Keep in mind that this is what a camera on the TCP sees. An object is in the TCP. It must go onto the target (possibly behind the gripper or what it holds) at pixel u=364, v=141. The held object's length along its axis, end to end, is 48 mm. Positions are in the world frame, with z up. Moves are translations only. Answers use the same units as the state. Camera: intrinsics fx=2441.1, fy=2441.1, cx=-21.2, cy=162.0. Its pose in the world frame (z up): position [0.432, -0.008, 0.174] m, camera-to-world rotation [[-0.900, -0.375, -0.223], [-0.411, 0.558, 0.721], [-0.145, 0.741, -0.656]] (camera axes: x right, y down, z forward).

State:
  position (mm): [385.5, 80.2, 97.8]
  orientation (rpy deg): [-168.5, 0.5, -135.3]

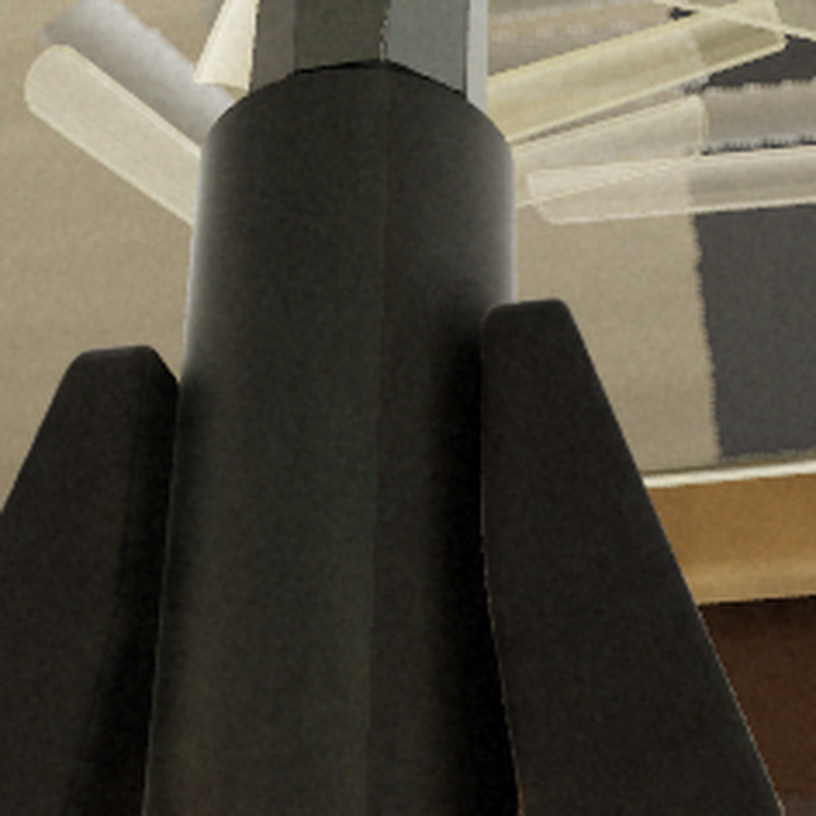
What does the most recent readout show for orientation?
[-168.5, 0.5, -135.3]
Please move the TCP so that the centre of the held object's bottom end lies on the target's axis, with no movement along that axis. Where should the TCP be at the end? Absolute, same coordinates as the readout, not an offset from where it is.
[386.3, 78.1, 97.8]
